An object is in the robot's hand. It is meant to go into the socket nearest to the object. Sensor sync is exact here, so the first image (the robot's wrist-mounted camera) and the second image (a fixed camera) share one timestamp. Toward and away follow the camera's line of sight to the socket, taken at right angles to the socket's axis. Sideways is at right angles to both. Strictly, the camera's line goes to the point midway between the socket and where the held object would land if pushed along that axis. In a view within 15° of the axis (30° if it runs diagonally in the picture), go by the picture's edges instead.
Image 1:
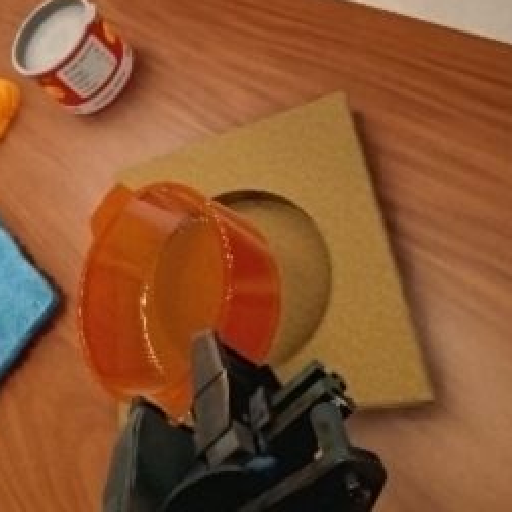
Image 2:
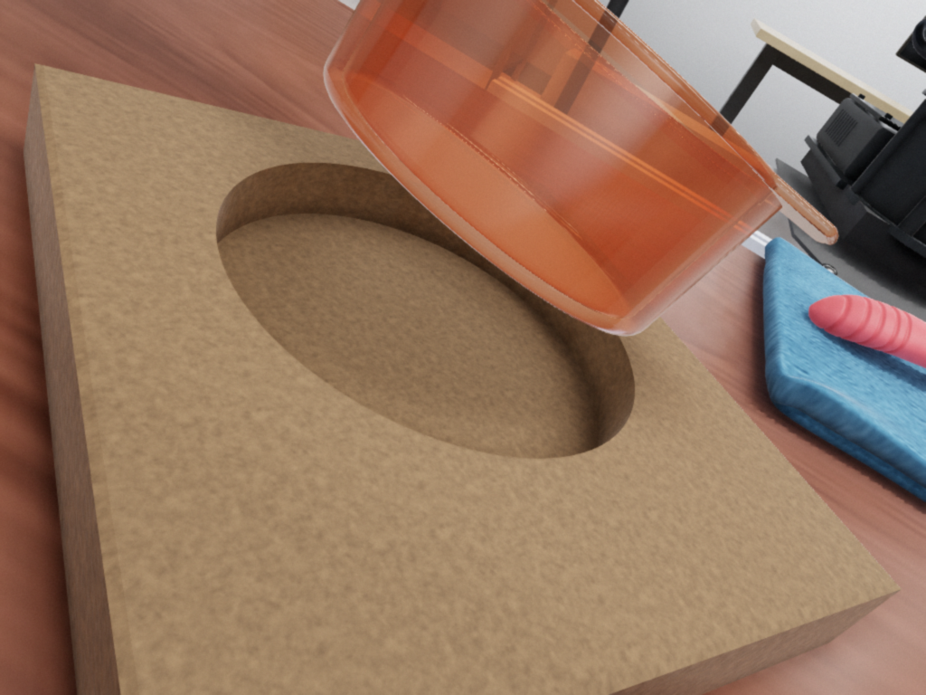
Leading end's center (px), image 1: (204, 301)
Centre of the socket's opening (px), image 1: (234, 276)
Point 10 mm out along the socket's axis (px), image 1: (225, 270)
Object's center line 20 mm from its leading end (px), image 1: (173, 293)
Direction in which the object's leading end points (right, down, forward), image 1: [0.73, 0.29, 0.62]
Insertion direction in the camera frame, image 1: [0.53, 0.39, 0.75]
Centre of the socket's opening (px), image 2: (443, 286)
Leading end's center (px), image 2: (486, 203)
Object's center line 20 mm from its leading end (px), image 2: (550, 124)
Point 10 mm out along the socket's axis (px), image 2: (465, 245)
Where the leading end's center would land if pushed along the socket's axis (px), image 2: (458, 254)
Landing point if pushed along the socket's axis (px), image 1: (217, 307)
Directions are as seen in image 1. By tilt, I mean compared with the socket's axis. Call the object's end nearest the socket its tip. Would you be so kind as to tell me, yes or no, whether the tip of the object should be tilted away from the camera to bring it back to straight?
Yes
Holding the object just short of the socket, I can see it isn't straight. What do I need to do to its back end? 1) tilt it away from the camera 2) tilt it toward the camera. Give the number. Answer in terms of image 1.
2
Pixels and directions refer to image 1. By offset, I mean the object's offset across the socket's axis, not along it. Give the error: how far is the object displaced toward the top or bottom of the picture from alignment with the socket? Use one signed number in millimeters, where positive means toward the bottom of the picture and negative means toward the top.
+16.2 mm
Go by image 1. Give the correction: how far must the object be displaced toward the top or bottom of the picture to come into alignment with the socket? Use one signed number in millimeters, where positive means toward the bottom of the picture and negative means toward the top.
-16.2 mm
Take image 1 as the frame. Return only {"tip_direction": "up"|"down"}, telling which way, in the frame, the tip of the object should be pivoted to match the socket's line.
{"tip_direction": "down"}
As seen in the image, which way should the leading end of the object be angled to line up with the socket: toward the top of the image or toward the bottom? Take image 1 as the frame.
bottom
